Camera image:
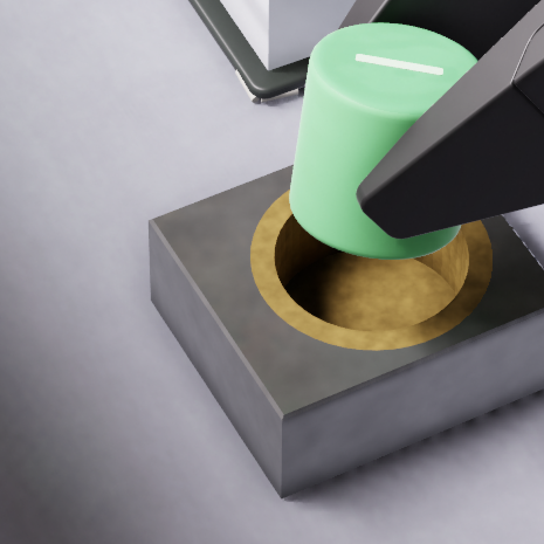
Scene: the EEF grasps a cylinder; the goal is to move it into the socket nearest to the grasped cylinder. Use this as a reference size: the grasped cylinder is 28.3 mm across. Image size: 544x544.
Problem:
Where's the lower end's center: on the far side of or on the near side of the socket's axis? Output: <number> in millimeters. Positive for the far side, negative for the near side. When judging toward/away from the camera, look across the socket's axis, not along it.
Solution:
-7

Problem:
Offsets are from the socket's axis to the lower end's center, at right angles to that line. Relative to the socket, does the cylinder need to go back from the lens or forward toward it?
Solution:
Back from the lens, 7 mm.

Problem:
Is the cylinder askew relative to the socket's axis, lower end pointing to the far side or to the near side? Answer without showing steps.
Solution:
Near side

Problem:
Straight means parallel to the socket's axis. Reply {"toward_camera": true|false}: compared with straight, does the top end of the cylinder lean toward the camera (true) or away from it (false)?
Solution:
{"toward_camera": false}

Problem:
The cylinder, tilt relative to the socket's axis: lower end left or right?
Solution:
Left

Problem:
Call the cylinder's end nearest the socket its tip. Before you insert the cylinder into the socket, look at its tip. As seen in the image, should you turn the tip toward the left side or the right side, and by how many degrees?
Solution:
The right side, 6 degrees

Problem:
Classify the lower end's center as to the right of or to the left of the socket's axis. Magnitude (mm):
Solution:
0 mm

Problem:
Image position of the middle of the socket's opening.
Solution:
(371, 256)

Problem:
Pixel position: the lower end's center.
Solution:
(374, 213)

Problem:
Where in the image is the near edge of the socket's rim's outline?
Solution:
(368, 331)

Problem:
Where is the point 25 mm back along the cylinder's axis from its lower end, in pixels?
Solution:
(396, 83)

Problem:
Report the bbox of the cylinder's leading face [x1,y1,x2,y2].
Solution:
[288, 165, 461, 263]

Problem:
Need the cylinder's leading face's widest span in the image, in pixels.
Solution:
175 px

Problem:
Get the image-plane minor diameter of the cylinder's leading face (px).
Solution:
95 px

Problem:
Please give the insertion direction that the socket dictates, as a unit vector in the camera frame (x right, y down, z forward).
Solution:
[-0.01, 0.67, 0.74]

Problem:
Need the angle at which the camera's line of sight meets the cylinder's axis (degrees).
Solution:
57°

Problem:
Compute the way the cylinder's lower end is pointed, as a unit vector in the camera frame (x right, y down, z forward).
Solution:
[-0.12, 0.83, 0.54]

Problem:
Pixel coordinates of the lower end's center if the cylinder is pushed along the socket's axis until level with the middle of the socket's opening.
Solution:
(371, 289)
